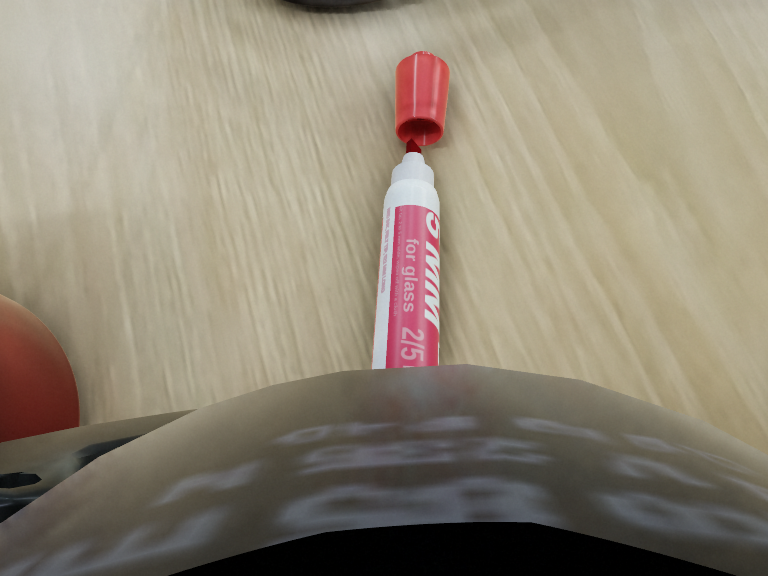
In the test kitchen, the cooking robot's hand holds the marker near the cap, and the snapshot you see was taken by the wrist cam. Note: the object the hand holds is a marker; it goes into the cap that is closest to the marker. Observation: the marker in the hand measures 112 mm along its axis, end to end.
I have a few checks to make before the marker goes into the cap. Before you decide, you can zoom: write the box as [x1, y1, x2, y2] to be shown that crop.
[360, 90, 510, 240]
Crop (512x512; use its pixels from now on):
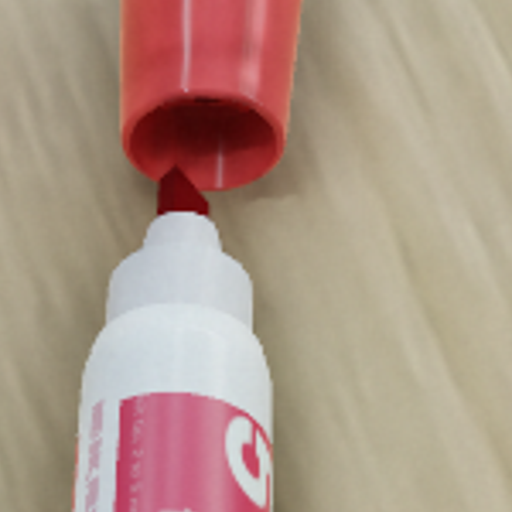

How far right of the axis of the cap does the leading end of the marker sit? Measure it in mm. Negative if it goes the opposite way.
-2.1

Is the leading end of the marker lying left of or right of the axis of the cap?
Left

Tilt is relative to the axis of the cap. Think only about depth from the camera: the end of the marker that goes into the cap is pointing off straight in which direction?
Away from the camera

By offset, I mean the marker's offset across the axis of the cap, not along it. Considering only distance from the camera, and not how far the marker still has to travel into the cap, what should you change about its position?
Move it closer to the camera

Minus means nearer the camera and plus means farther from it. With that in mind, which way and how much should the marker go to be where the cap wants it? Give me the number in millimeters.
-2.9 mm
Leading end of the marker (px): x=177, y=177
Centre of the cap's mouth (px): x=202, y=143
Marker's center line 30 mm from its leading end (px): x=166, y=441
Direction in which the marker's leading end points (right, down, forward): [0.05, -0.86, 0.51]
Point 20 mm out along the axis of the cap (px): x=192, y=329
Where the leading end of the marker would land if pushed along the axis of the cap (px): x=178, y=162
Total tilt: 6.2°
